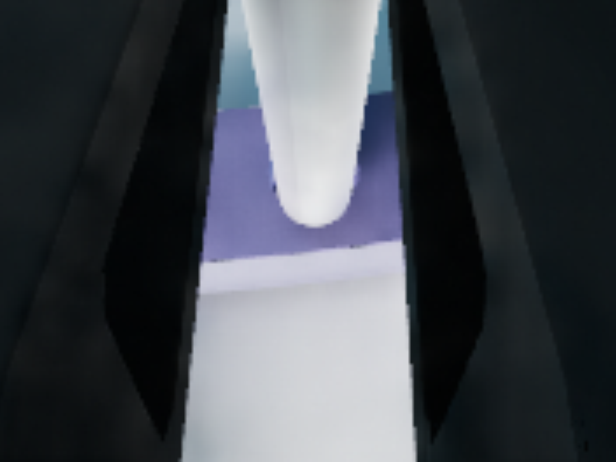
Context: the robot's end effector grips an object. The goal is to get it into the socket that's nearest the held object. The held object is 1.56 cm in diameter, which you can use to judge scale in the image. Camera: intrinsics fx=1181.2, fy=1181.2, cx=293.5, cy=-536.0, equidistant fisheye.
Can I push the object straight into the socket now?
Not yet. Tilt the object's back end 4 deg toward the top of the picture, pivoting on its bottom. Move the object 5.4 mm toward the top of the picture. Then push it straight in.

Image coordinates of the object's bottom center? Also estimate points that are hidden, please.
(314, 193)

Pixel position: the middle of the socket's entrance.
(313, 171)

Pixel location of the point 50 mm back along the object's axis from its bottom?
(314, 150)

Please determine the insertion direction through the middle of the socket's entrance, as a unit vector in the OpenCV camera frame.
[0.02, 0.75, 0.66]

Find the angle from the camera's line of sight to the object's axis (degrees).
9 deg

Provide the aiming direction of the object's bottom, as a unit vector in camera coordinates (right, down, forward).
[0.02, 0.70, 0.71]

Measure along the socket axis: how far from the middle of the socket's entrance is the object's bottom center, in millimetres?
Can't tell exactly when looking along the axis: about 0 to 17 mm. A look from the side would settle it.

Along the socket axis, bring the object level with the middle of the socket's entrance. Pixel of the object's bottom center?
(314, 193)

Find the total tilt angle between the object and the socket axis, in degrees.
4 deg
